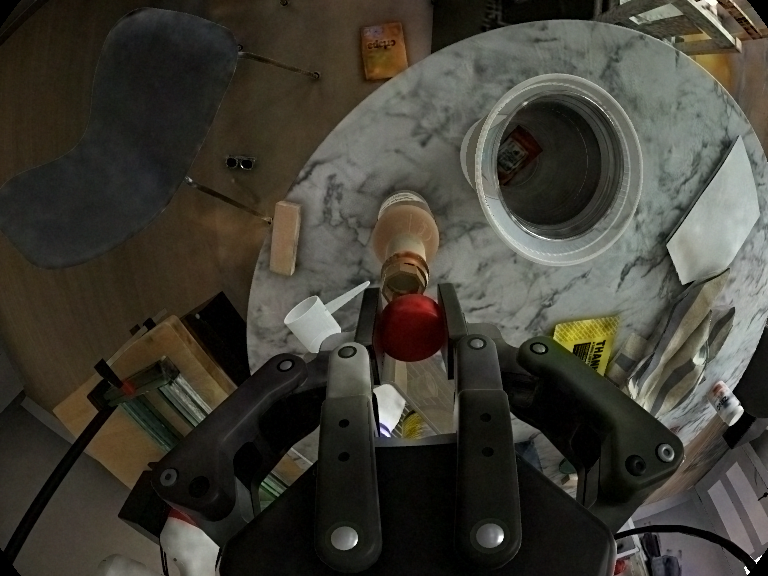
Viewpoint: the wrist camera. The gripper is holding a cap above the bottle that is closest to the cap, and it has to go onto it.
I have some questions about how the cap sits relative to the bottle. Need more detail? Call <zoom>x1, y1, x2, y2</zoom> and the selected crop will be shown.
<zoom>340, 230, 480, 370</zoom>
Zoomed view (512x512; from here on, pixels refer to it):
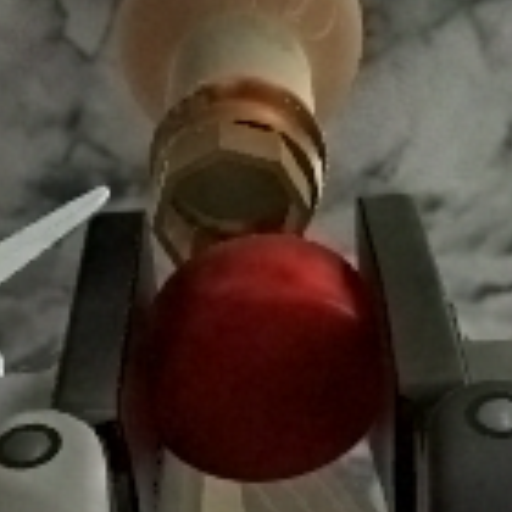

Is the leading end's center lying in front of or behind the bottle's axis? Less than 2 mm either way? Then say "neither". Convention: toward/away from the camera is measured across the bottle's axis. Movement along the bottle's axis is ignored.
neither

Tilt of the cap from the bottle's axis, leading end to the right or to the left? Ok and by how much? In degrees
right, 1°
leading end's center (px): [259, 330]
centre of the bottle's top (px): [230, 221]
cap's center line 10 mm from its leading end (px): [258, 380]
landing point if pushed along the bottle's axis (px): [257, 222]
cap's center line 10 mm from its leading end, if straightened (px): [259, 381]
